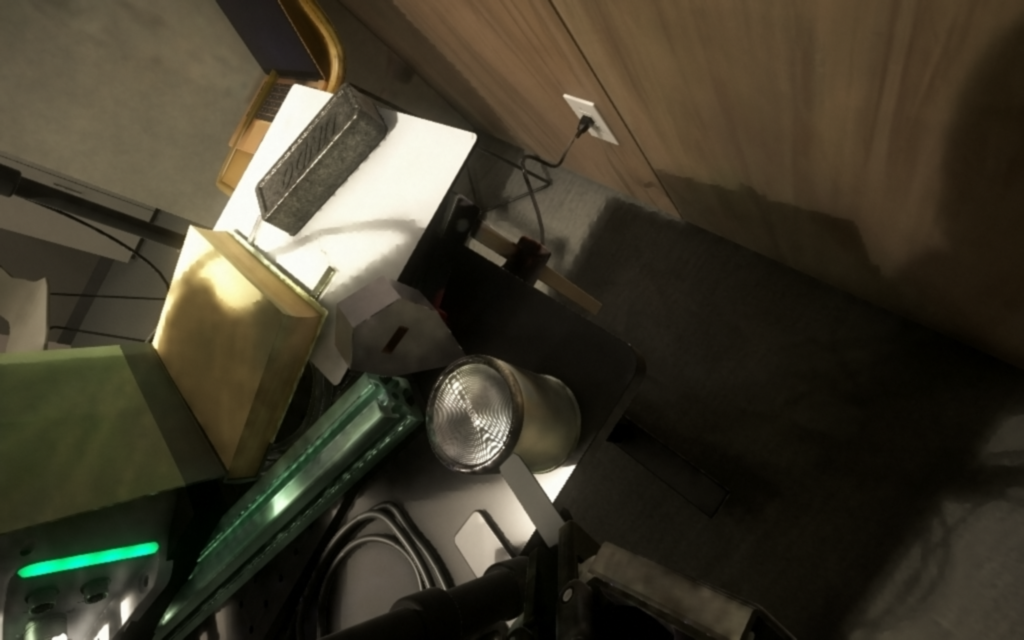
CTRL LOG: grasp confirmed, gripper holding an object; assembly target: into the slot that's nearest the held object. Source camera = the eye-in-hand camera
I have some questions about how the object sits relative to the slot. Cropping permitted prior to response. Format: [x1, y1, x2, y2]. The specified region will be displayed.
[310, 210, 690, 590]
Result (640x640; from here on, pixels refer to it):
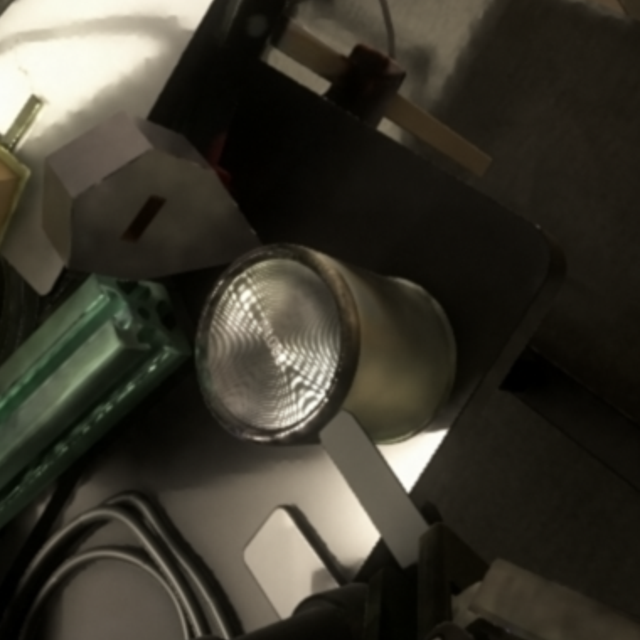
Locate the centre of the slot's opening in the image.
[143, 219]
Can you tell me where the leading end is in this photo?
[331, 420]
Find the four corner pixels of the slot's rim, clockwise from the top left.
[150, 197], [164, 201], [136, 240], [122, 236]
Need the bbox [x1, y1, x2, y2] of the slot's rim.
[122, 197, 164, 240]
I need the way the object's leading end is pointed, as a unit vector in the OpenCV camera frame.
[-0.56, -0.64, 0.52]
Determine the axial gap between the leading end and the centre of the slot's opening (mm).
106.7
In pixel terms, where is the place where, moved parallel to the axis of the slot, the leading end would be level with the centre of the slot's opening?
[157, 197]
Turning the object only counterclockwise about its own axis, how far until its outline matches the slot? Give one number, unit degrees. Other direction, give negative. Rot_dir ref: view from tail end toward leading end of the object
2
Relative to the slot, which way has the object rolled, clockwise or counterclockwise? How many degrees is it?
2° clockwise
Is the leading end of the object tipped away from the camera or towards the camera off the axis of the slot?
Towards
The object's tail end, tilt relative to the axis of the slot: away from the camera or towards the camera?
Away
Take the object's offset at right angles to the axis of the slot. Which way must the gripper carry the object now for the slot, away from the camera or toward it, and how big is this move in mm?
Away from the camera, 4.8 mm.
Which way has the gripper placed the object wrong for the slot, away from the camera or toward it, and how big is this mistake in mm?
Toward the camera, 4.8 mm.
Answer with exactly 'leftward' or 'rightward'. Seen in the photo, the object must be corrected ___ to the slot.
leftward
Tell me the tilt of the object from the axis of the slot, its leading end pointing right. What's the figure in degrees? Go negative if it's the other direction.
3
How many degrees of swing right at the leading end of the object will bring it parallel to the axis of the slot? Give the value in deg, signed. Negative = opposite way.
-3
